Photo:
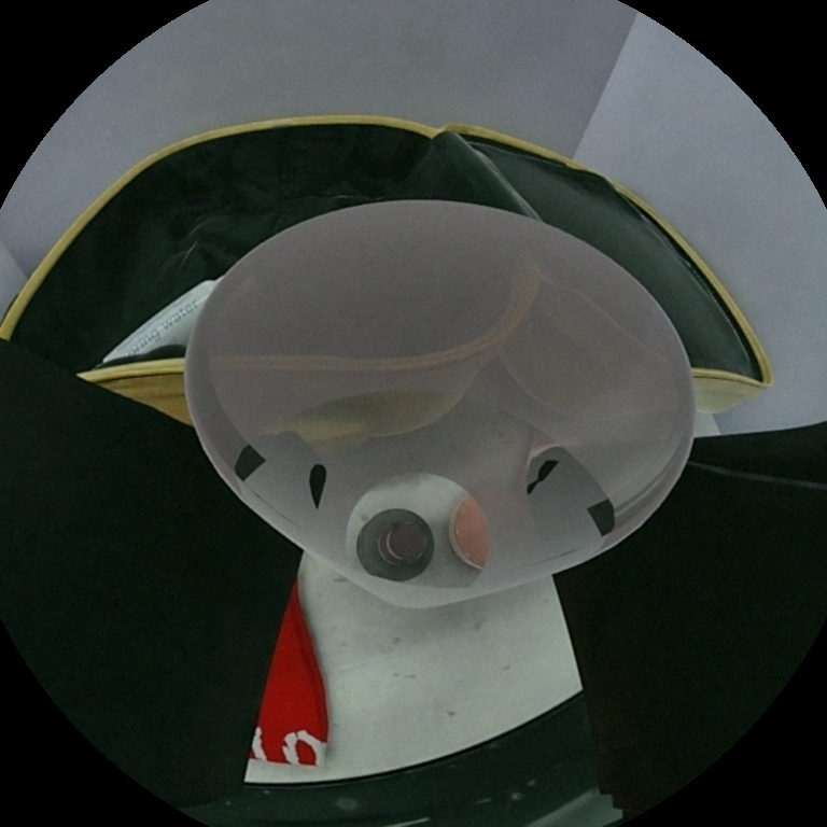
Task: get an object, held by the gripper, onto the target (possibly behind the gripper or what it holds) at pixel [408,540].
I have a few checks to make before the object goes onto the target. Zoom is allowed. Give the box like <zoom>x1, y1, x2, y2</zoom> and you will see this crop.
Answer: <zoom>320, 450, 540, 670</zoom>
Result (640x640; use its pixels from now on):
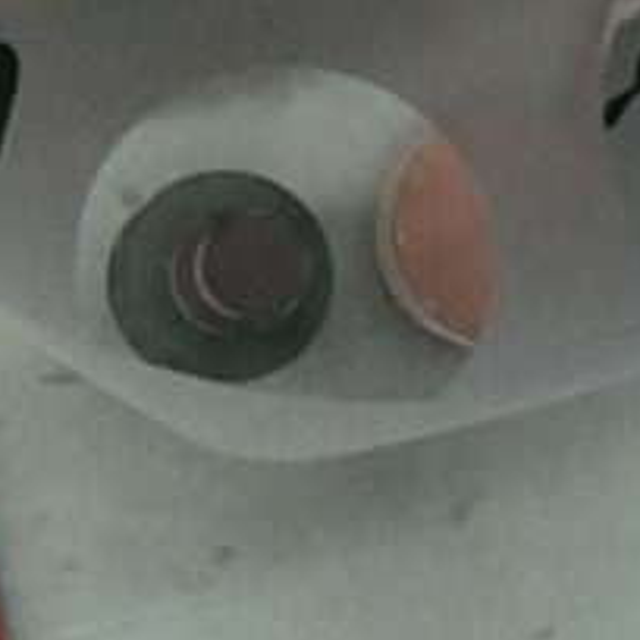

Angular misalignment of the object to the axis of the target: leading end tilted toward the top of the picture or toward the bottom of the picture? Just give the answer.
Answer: Down

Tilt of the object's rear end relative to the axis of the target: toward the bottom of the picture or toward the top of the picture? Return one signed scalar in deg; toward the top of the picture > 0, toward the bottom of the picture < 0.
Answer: +10

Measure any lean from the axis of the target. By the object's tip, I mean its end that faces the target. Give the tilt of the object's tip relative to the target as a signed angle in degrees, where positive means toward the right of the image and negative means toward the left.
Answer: +7°

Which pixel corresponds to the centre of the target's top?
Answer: [257, 264]

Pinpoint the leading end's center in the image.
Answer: [286, 253]

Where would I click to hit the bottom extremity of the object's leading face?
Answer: [288, 461]

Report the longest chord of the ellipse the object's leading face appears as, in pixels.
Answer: 416

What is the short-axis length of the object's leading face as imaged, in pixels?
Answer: 393

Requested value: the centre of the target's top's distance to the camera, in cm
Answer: 13.7 cm

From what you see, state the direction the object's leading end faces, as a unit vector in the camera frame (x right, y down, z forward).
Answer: [-0.02, 0.58, 0.81]

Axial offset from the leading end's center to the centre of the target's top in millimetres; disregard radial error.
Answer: Can't tell exactly from nearly end-on: roughly 19 to 34 mm. A look from the side would settle it.

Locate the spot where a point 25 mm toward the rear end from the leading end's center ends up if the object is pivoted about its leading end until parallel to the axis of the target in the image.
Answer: [330, 235]

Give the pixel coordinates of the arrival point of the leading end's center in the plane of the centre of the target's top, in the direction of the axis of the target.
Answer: [258, 264]
